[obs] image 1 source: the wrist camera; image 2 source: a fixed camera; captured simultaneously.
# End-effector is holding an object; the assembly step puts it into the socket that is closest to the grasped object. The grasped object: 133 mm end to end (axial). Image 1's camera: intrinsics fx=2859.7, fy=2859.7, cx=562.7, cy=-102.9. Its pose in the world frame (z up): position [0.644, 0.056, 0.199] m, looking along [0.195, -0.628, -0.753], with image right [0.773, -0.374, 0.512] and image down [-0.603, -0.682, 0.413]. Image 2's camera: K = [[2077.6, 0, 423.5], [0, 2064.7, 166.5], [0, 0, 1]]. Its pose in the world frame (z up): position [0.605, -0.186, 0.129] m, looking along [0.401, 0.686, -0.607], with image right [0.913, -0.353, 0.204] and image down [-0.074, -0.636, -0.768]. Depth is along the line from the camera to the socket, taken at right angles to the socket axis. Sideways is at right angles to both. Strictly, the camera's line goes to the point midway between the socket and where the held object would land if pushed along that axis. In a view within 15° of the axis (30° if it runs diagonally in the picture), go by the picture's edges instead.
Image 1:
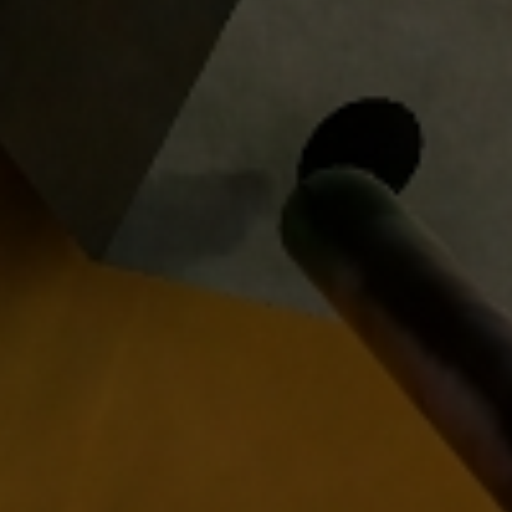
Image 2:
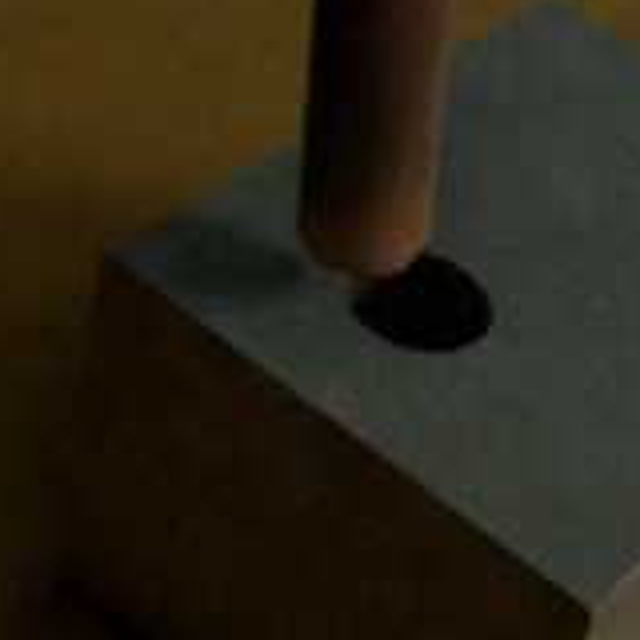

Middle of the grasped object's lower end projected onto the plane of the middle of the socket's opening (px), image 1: [305, 186]
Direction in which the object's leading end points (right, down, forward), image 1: [-0.39, -0.26, 0.88]
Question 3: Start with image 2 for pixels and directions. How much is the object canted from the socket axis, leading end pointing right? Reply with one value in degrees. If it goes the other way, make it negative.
8
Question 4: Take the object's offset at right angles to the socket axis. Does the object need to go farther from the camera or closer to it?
Farther from the camera, by 1.4 mm.
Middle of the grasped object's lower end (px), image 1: [328, 211]
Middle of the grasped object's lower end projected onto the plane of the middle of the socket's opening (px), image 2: [348, 294]
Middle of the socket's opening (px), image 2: [417, 299]
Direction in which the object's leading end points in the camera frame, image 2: [-0.09, 0.89, 0.44]
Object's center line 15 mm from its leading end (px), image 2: [377, 56]
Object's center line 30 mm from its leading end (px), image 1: [471, 371]
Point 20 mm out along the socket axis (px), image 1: [488, 291]
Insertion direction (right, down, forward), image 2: [-0.20, 0.77, 0.61]
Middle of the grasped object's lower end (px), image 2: [358, 254]
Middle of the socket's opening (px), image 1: [361, 157]
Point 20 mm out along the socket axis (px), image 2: [479, 76]
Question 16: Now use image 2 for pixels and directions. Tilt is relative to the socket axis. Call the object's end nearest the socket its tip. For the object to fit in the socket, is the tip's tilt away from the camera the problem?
No
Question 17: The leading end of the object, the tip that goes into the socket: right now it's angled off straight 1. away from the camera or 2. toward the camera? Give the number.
2
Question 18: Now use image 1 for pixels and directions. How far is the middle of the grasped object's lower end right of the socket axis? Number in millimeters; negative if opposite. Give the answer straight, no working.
-4.6
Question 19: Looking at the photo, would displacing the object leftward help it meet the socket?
No
